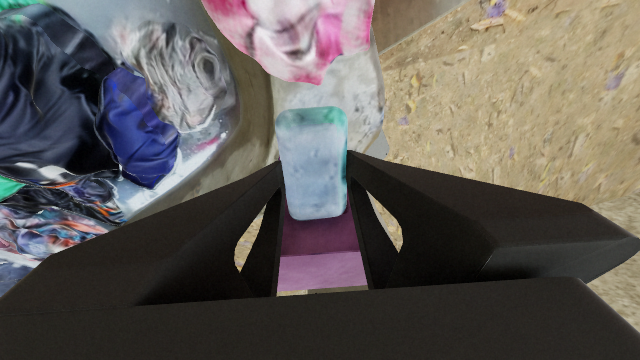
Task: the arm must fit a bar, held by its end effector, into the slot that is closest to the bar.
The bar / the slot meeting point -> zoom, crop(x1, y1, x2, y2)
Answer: crop(190, 60, 430, 300)
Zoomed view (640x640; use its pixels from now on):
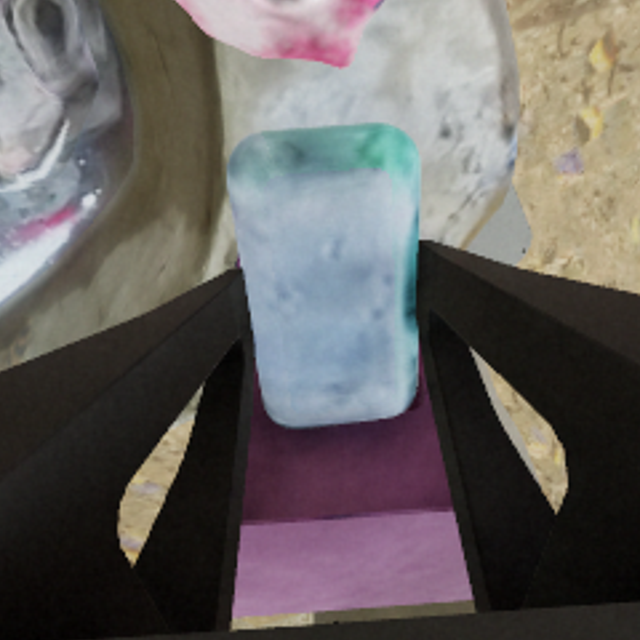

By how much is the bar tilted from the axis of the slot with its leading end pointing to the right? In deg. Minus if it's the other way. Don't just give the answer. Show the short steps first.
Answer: Leading end at (342, 413)
50 mm back along its center line: (326, 196)
If it were straight, that would be at (333, 219)
The difference has a component of 6.8 px to the left
At about 5.76 px/mm, that's 6.8 / 5.76 = 1.2 mm
Its back end leans asin(1.2 / 50) = 1° that way, so its leading end points to the right
Final answer: 1

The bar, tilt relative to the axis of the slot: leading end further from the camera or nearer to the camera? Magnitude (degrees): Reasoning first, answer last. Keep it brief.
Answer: Leading end at (342, 413)
50 mm back along its center line: (326, 196)
If it were straight, that would be at (333, 219)
The difference has a component of 29.5 px further from the camera
At about 2.77 px/mm, that's 29.5 / 2.77 = 10.6 mm
Its back end leans asin(10.6 / 50) = 12° that way, so its leading end points nearer to the camera
Final answer: 12° nearer

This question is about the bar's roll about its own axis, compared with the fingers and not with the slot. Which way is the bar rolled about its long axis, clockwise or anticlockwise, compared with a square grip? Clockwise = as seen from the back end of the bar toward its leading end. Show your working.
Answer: Across its leading end, its midline runs from (279, 421) to (403, 405)
Square in the fingers, that would run from (279, 417) to (404, 409)
So it's rolled about 5° anticlockwise
Final answer: anticlockwise

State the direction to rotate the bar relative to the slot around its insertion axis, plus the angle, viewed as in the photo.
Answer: clockwise, 5°

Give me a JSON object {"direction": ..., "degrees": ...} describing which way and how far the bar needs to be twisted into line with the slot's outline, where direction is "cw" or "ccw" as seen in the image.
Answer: {"direction": "cw", "degrees": 5}

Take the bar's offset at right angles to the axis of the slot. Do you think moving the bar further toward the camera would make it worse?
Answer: Yes

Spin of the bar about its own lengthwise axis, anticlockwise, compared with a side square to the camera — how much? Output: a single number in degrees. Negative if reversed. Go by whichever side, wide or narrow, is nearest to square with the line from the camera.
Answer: 5
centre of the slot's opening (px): (346, 388)
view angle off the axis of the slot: 42°
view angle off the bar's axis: 51°
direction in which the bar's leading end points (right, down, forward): [0.05, 0.88, 0.47]
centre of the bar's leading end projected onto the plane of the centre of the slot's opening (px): (342, 419)
